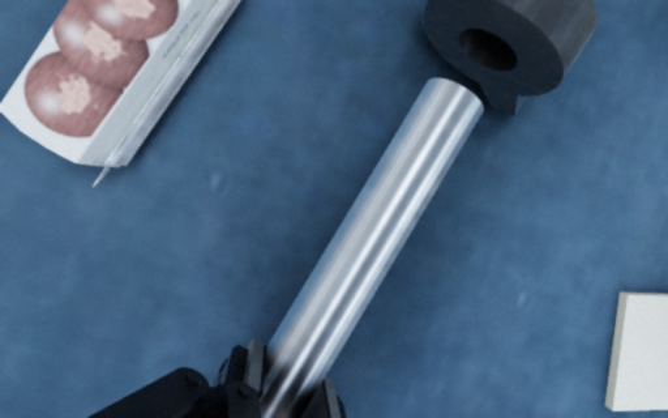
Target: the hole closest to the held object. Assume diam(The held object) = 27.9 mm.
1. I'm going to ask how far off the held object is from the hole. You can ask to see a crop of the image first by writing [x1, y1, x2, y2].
[240, 0, 610, 370]
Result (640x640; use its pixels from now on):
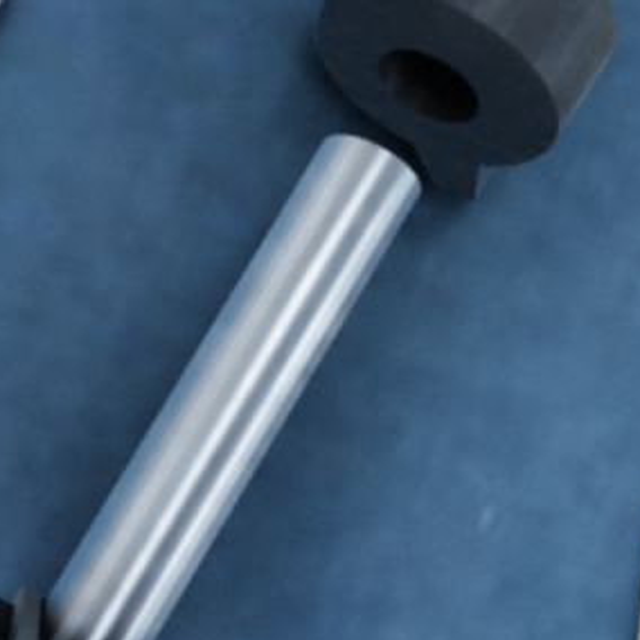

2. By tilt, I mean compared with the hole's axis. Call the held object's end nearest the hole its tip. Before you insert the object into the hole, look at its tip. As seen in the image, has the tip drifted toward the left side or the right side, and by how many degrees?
The left side, 2 degrees

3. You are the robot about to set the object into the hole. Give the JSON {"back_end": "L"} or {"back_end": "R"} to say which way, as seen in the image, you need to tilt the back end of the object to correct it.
{"back_end": "L"}

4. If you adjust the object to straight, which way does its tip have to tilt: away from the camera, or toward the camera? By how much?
Toward the camera, 2 degrees

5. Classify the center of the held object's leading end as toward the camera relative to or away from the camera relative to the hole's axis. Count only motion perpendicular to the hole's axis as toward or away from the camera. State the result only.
Toward

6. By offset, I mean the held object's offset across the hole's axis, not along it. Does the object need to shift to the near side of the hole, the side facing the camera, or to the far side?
far
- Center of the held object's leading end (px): [371, 167]
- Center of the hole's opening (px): [427, 87]
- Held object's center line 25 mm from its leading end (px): [321, 249]
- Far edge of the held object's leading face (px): [359, 185]
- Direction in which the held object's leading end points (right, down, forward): [0.52, -0.85, 0.05]
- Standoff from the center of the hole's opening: 30.9 mm
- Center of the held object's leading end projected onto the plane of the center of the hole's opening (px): [436, 67]
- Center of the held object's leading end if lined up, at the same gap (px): [365, 182]
